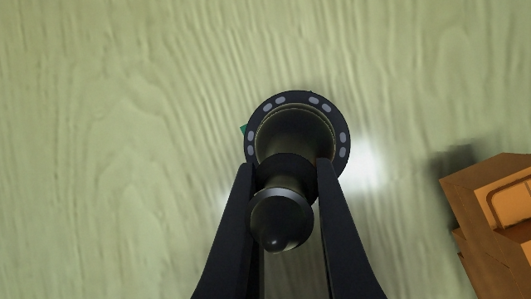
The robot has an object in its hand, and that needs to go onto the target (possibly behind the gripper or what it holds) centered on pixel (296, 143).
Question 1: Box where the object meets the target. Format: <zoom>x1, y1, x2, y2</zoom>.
<zoom>130, 19, 410, 299</zoom>
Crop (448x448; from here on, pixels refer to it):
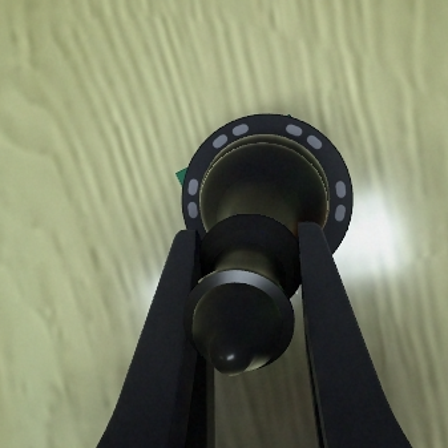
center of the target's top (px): (266, 199)
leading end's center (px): (265, 196)
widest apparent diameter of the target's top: 173 px
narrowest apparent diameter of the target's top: 171 px
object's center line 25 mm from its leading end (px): (256, 235)
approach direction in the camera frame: [0.10, -0.03, 0.99]
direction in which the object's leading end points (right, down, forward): [0.14, -0.31, 0.94]
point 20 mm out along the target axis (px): (263, 201)
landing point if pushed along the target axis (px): (265, 195)
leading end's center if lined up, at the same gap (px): (265, 200)
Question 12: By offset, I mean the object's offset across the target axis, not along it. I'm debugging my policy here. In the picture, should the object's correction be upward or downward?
Downward
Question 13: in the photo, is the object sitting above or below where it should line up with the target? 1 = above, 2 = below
1
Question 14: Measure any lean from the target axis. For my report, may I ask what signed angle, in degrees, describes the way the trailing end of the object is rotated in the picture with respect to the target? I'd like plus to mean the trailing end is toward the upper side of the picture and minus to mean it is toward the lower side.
-16°
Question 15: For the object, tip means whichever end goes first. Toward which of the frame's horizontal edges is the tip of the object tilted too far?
Toward the top edge
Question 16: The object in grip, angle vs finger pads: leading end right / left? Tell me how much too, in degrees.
3° right
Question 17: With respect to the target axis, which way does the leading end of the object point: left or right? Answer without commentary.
right
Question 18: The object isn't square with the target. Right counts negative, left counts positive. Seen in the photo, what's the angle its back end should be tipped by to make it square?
-2°
